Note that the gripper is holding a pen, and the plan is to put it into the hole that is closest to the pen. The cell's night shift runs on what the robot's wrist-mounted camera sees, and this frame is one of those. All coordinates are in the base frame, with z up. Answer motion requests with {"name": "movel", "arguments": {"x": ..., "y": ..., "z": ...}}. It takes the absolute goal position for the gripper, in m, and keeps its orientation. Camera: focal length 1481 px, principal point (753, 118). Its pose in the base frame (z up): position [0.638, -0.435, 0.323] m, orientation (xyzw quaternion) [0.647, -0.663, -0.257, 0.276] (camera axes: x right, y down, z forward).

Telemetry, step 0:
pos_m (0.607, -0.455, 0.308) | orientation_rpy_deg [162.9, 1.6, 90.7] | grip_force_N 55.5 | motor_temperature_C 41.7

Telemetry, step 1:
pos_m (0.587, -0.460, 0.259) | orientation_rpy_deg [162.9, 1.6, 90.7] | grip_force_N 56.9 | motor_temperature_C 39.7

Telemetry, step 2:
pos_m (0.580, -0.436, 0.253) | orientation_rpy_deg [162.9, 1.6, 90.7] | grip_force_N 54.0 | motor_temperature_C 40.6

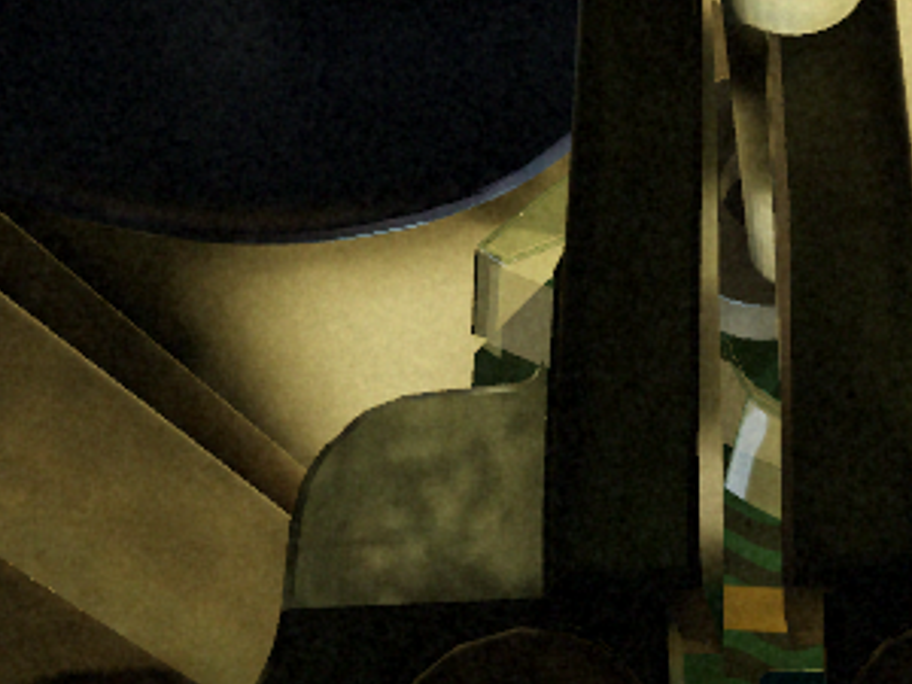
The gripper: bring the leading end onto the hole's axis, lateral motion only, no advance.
{"name": "movel", "arguments": {"x": 0.584, "y": -0.434, "z": 0.246}}
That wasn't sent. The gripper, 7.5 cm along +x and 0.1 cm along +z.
{"name": "movel", "arguments": {"x": 0.655, "y": -0.436, "z": 0.254}}
